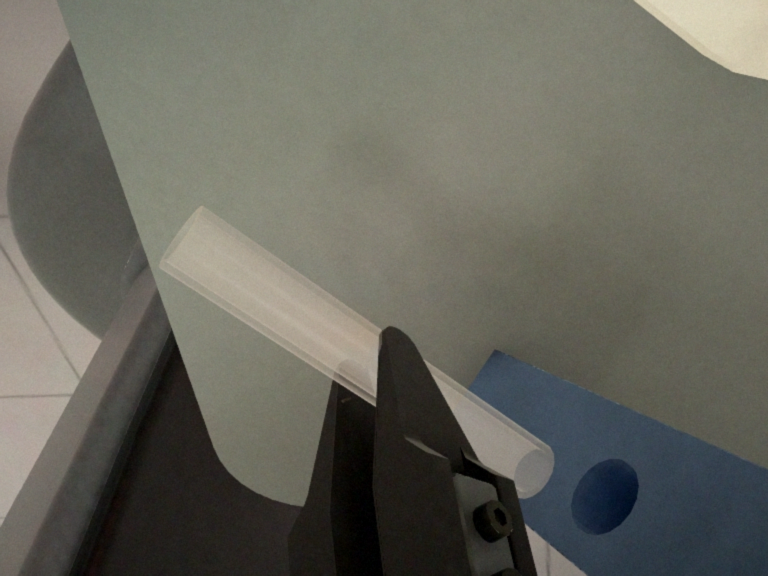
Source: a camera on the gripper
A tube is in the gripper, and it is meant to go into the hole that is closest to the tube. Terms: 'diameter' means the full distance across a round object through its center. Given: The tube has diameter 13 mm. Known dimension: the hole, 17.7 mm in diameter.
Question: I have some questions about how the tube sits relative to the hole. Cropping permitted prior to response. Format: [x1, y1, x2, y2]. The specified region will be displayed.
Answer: [400, 316, 660, 576]
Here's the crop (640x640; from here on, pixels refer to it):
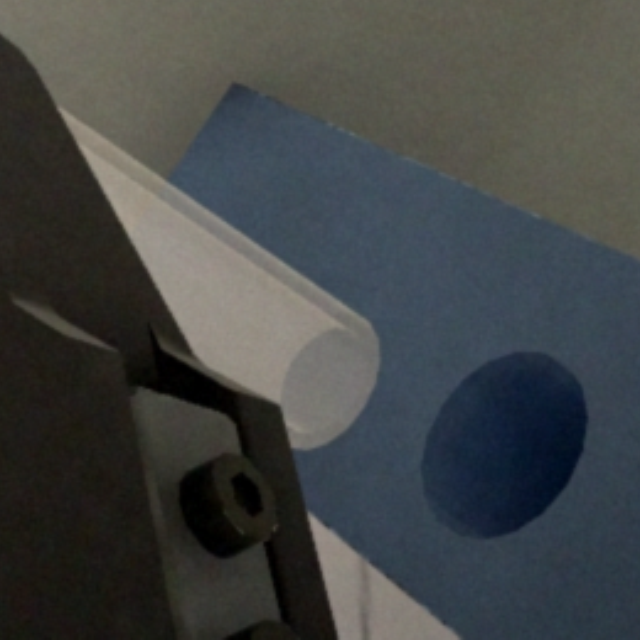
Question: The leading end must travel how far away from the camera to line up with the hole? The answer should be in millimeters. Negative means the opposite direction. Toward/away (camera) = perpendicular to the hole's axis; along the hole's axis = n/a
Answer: -6
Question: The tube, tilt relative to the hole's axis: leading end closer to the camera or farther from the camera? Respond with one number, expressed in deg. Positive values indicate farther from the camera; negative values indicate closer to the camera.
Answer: 0
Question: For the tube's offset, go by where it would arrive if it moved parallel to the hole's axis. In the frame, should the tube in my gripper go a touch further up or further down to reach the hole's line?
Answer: up
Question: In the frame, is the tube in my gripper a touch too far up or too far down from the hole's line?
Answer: down
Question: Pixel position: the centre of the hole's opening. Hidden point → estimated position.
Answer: x=501, y=442
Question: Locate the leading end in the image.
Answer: x=322, y=380
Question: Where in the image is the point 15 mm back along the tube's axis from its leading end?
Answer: x=200, y=298
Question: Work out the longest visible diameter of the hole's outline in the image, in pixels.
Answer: 201 px
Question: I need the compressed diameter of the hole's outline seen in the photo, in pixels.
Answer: 148 px
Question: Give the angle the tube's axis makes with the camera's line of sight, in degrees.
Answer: 52°
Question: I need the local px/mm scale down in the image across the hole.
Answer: 11.5
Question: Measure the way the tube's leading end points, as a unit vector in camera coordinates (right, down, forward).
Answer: [0.76, 0.55, 0.36]
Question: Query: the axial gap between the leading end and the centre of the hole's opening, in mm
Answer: 15 mm
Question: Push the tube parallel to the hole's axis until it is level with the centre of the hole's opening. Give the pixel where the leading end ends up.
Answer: x=435, y=458
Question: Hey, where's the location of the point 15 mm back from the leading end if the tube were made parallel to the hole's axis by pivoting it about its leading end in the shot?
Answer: x=202, y=295
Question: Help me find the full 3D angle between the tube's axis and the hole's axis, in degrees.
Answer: 1°
